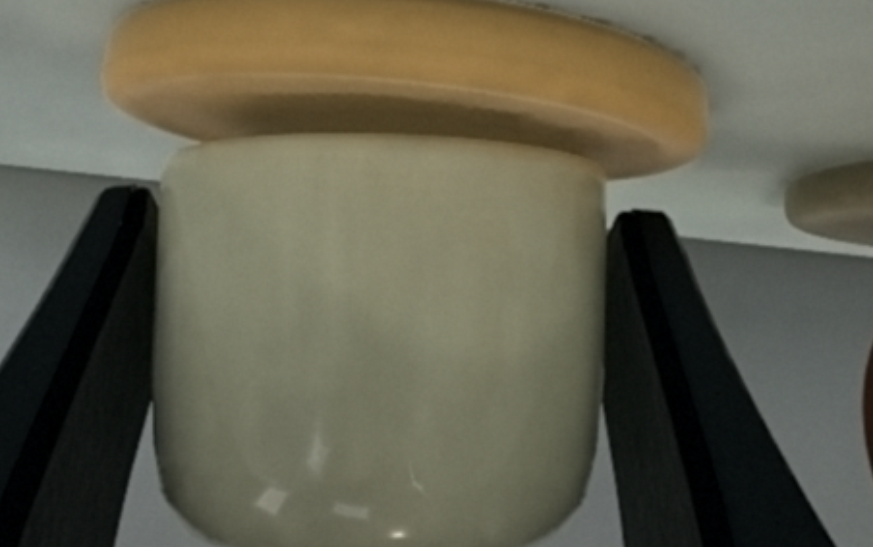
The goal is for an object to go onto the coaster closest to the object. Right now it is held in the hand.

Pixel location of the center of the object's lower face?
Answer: (386, 168)
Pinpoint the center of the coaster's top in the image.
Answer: (403, 132)
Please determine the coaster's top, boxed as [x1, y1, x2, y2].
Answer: [102, 50, 706, 177]
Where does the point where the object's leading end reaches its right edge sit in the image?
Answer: (599, 176)
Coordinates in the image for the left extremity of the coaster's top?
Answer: (110, 103)
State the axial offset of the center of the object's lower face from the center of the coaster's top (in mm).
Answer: 4.3 mm
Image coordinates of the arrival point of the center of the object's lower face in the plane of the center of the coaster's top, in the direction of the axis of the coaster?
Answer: (390, 135)
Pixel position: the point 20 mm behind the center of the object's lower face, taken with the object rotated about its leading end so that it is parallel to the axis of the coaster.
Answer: (369, 332)
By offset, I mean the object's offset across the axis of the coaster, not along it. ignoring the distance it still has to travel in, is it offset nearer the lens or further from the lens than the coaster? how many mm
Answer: further from the lens, 3.2 mm
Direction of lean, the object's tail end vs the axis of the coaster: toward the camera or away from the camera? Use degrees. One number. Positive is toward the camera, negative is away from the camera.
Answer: 0
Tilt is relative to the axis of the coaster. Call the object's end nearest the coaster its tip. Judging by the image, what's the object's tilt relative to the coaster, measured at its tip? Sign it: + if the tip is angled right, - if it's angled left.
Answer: -4°
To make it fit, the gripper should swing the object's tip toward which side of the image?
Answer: Right
